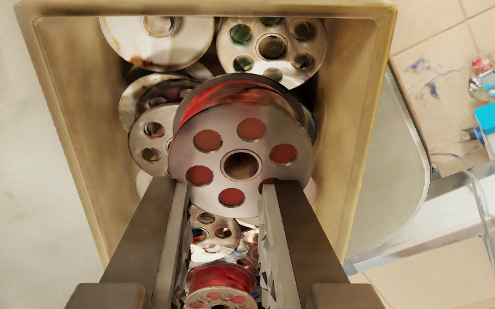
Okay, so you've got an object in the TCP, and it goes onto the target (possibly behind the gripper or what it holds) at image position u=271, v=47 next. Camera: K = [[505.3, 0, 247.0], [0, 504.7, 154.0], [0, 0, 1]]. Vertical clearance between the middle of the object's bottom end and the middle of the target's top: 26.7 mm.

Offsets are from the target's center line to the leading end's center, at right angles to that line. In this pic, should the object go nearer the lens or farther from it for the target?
Nearer
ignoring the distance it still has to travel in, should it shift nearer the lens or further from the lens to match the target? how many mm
nearer the lens, 2.9 mm
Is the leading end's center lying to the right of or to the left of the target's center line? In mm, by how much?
7.4 mm left
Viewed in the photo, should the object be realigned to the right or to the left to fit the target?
Right
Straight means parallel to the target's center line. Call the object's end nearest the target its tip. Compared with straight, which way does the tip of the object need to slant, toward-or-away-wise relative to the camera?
Toward the camera
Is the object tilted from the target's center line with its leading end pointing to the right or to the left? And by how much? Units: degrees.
2° left
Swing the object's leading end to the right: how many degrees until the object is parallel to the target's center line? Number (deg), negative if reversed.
2
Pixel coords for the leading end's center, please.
[240, 131]
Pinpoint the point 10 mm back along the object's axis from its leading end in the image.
[241, 162]
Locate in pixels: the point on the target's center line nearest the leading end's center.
[277, 118]
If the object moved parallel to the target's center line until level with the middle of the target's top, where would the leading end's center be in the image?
[240, 59]
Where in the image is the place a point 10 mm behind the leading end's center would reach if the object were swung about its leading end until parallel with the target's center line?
[239, 166]
